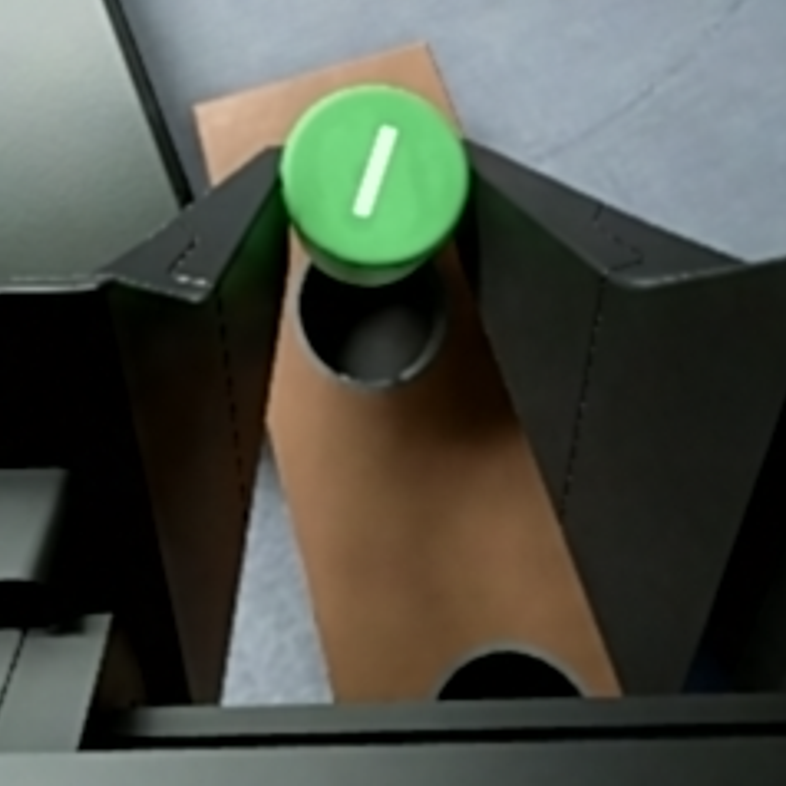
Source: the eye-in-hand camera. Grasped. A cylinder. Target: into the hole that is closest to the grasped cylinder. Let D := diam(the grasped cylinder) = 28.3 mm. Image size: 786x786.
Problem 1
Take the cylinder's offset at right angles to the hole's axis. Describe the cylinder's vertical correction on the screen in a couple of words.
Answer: Move it down
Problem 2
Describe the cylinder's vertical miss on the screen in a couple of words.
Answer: Too far up
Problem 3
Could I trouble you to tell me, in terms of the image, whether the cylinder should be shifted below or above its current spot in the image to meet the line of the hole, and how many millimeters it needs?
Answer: Below, 16.5 mm
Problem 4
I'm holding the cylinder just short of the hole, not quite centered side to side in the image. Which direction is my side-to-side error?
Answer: Leftward.
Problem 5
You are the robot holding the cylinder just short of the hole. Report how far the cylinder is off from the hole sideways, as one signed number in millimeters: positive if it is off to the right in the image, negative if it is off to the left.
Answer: -1.1 mm
